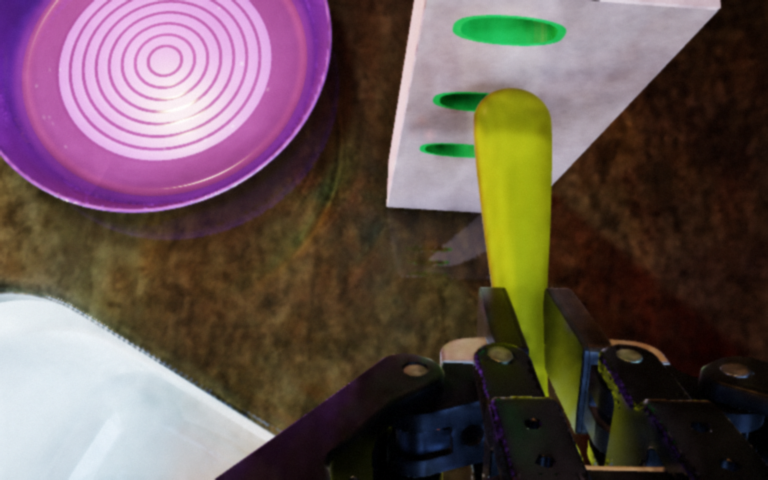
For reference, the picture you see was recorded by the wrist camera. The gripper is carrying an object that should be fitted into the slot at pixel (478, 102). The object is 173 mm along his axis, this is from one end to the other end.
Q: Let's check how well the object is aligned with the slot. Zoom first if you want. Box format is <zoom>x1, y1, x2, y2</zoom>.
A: <zoom>298, 0, 768, 470</zoom>
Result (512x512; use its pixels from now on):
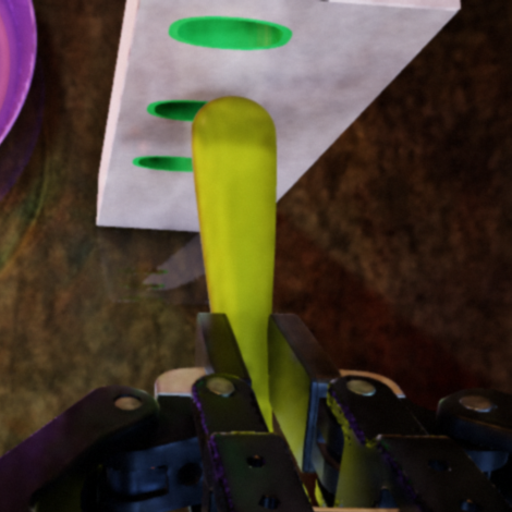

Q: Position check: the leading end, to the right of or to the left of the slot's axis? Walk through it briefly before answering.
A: Leading end at (231, 96), slot at (196, 111)
Gap along the axis ≈ 4.0 mm
Pushed straight in, it lands at (231, 83)
Its miss has a component of 35.0 px right
Scale that way ≈ 3.55 px/mm
Offset = 35.0 / 3.55 = 9.9 mm
Final answer: right

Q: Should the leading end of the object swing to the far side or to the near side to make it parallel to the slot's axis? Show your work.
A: If it were straight, the object would be seen about 61° from end-on
It's seen about 69° from end-on
Its rear end leans 69 - 61 = 8° to the far side, so its leading end points to the near side
Final answer: far side

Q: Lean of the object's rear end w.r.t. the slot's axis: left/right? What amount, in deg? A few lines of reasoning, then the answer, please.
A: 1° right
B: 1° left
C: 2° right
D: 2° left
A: Leading end at (231, 96)
50 mm back along its center line: (238, 279)
If it were straight, that would be at (232, 275)
The difference has a component of 6.4 px right
At about 3.97 px/mm, that's 6.4 / 3.97 = 1.6 mm
Its rear end leans asin(1.6 / 50) = 2° that way, so its leading end points left
Final answer: C

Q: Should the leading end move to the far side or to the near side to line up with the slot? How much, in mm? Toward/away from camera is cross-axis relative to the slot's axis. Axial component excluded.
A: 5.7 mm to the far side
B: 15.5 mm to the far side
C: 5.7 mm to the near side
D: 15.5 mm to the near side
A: B

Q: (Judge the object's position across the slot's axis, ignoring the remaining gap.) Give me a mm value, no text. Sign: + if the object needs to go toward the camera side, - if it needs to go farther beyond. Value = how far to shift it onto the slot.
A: -15.5

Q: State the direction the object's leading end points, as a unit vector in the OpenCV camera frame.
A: [-0.01, -0.99, 0.14]
